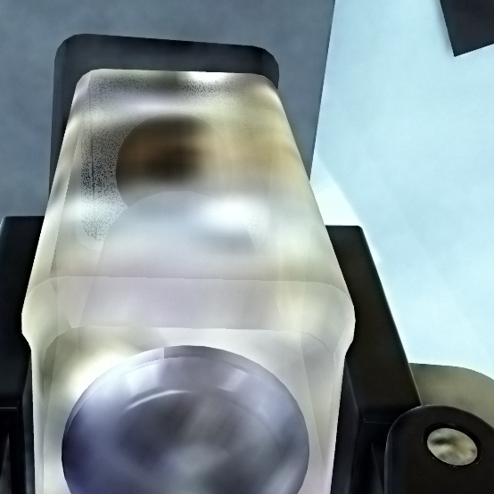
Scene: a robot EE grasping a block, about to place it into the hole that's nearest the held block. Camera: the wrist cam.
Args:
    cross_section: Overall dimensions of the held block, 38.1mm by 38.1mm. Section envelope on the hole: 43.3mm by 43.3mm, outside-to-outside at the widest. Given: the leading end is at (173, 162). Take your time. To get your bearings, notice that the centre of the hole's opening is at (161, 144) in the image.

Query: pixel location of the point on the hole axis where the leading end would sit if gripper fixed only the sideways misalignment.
(161, 154)

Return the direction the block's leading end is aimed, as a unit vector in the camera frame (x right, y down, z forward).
[-0.02, -0.32, 0.95]

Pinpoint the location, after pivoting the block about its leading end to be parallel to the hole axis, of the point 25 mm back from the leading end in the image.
(176, 225)

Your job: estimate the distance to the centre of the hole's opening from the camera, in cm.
18.3 cm

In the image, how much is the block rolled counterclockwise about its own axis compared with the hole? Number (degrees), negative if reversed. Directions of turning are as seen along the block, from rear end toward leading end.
2

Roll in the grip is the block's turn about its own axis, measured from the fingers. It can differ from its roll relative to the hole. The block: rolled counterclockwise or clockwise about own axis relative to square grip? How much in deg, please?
1° clockwise

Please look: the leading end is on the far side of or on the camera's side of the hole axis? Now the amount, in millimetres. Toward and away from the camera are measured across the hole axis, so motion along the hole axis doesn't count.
2 mm to the far side

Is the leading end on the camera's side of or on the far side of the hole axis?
Far side

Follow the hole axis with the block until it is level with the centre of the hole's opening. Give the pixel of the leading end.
(173, 152)

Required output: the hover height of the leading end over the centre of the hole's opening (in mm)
5

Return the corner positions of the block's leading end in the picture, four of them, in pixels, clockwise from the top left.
(75, 66), (279, 72), (264, 252), (74, 247)

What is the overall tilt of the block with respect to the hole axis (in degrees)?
0
